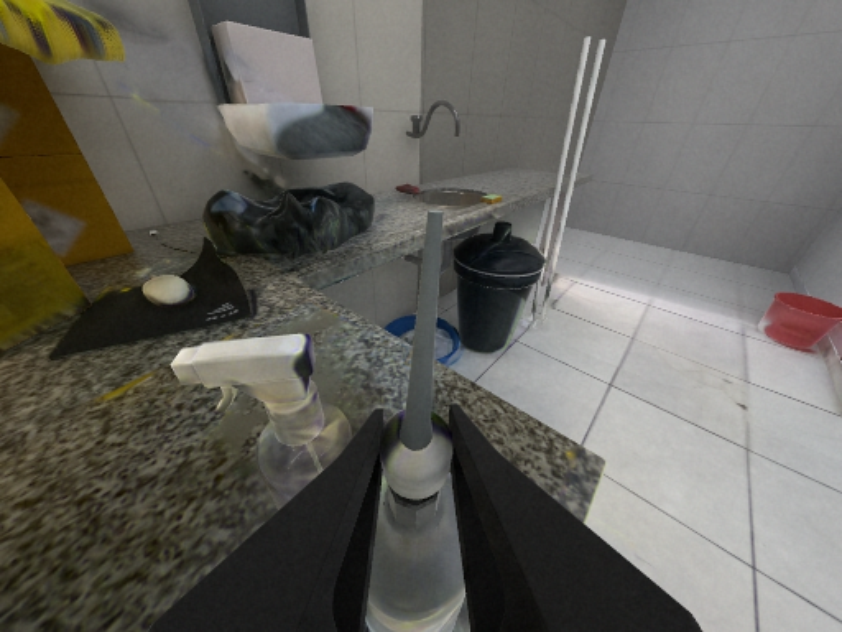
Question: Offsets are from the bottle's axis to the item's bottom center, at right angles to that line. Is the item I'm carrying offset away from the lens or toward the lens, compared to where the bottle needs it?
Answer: It's offset away from the lens.
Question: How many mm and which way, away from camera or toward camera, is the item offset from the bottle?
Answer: 5.0 mm away from the camera.
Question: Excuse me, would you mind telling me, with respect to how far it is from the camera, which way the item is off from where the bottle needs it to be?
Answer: Too far from the camera
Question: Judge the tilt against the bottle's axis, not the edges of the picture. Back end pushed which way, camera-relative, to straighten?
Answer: Away from the camera.
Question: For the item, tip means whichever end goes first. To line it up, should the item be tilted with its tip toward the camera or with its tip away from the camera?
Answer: Tilt it 10° with its tip toward the camera.
